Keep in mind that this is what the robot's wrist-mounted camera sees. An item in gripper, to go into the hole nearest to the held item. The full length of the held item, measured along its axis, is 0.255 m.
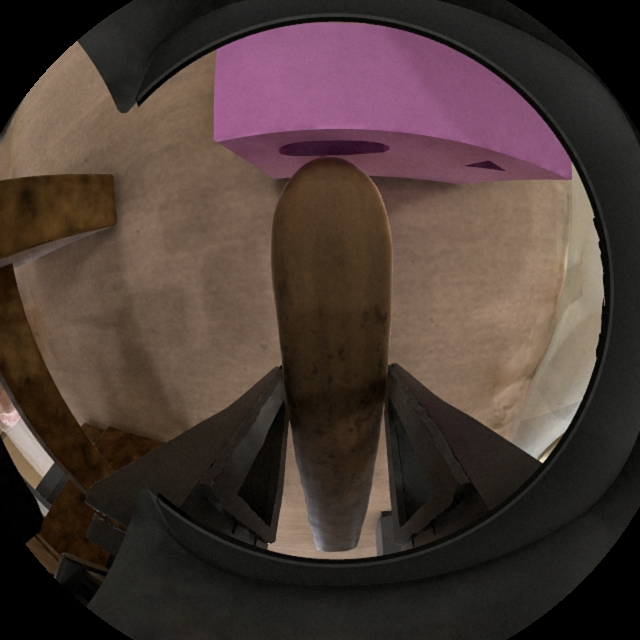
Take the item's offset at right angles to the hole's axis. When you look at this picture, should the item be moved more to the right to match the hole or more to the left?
right

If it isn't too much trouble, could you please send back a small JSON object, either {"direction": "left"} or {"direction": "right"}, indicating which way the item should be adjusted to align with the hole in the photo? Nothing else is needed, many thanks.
{"direction": "right"}

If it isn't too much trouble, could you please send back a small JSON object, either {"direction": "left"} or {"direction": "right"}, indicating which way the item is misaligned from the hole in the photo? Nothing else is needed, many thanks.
{"direction": "left"}

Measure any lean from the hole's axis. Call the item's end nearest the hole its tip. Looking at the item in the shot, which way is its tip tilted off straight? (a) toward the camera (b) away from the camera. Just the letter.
b
